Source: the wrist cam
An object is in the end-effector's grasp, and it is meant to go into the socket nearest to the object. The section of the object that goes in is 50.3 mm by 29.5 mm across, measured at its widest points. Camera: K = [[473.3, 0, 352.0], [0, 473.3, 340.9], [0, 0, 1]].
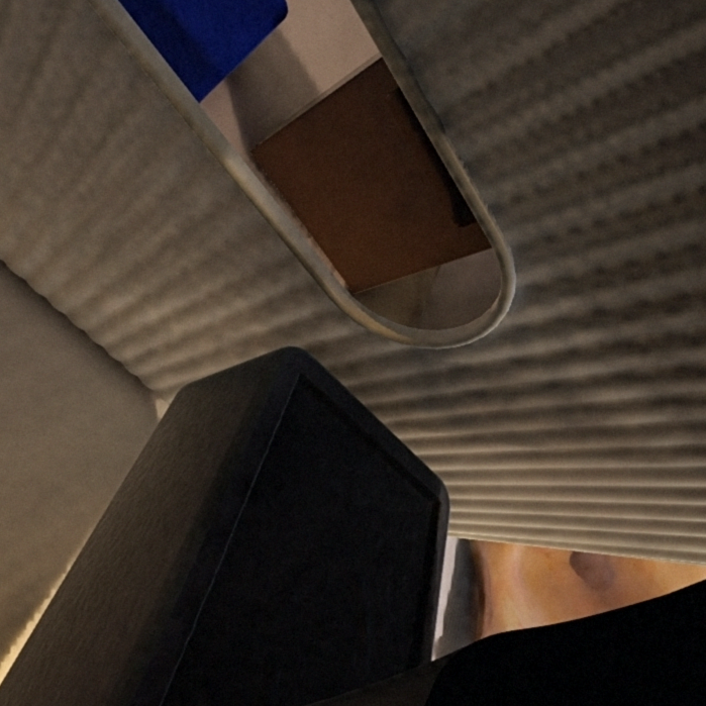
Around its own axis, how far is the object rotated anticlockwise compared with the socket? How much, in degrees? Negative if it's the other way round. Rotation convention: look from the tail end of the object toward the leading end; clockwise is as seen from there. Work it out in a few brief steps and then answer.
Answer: Across its leading end, its midline runs from (240, 359) to (394, 489)
Matched to the socket, that would run from (243, 358) to (391, 489)
So it's rolled about 2° anticlockwise
Answer: 2
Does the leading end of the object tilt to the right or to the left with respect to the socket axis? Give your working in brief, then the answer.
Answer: Leading end at (326, 432)
30 mm back along its center line: (271, 597)
If it were straight, that would be at (250, 588)
The difference has a component of 23.9 px to the right
At about 6.49 px/mm, that's 23.9 / 6.49 = 3.7 mm
Its tail end leans asin(3.7 / 30) = 7° that way, so its leading end points to the left
Answer: left
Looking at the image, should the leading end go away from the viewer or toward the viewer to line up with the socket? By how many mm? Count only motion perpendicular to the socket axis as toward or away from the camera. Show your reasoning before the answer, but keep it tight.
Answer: Leading end at (326, 432), socket at (465, 146)
Gap along the axis ≈ 117.6 mm
Pushed straight in, it lands at (458, 164)
Its miss has a component of 18.7 px away from the viewer
Scale that way ≈ 2.84 px/mm
Offset = 18.7 / 2.84 = 6.6 mm
Answer: toward, 6.6 mm
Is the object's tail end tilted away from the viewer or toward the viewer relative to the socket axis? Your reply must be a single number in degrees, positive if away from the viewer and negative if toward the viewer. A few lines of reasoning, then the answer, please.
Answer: Leading end at (326, 432)
30 mm back along its center line: (271, 597)
If it were straight, that would be at (250, 588)
The difference has a component of 0.0 px toward the viewer
At about 1.32 px/mm, that's 0.0 / 1.32 = 0.0 mm
Its tail end leans asin(0.0 / 30) = 0° that way
Answer: 0
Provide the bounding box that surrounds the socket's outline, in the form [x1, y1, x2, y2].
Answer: [383, 36, 546, 229]
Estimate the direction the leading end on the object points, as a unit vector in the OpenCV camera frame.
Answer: [0.25, -0.73, 0.64]
